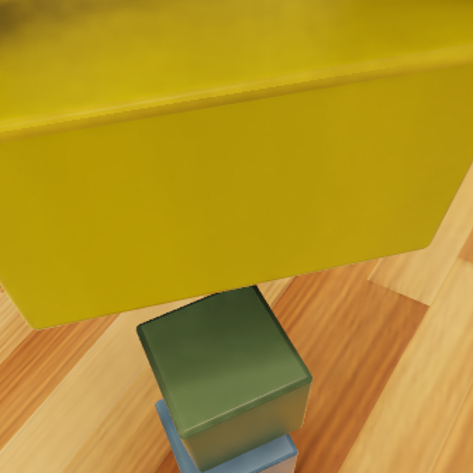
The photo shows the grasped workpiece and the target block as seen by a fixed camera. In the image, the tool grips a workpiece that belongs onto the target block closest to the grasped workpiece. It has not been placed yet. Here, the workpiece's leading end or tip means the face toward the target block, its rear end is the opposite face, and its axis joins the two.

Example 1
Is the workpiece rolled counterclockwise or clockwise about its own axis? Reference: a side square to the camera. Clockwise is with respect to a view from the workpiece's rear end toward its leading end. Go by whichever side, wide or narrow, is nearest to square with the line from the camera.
counterclockwise

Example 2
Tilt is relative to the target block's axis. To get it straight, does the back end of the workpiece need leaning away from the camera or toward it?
Toward the camera

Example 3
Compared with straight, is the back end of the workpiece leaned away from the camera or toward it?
Away from the camera

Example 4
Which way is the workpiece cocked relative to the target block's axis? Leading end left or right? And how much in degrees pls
4 degrees left

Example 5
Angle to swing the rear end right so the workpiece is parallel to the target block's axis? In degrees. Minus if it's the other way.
-4

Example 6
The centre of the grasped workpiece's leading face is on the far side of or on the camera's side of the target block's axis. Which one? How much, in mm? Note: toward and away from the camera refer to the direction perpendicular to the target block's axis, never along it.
7.2 mm to the far side

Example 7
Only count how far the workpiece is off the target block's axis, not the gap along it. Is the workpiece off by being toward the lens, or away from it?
Away from the lens, 7.2 mm.

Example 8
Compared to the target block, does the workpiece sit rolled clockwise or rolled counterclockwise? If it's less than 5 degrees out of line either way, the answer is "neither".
clockwise

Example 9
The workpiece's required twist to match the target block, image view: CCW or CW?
CCW

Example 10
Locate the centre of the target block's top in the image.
(219, 349)

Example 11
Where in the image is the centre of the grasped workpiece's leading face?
(217, 224)

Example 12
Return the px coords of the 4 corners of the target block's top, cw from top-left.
(133, 324), (251, 275), (314, 377), (180, 438)

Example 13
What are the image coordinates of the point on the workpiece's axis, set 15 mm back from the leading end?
(213, 137)

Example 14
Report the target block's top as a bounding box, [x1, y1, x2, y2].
[133, 275, 314, 438]

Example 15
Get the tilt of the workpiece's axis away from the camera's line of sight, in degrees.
48

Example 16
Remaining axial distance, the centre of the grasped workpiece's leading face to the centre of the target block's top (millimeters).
27.7 mm

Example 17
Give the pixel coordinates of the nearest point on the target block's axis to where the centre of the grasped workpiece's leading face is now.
(201, 262)

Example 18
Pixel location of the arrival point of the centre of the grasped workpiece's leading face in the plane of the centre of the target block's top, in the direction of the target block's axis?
(229, 318)
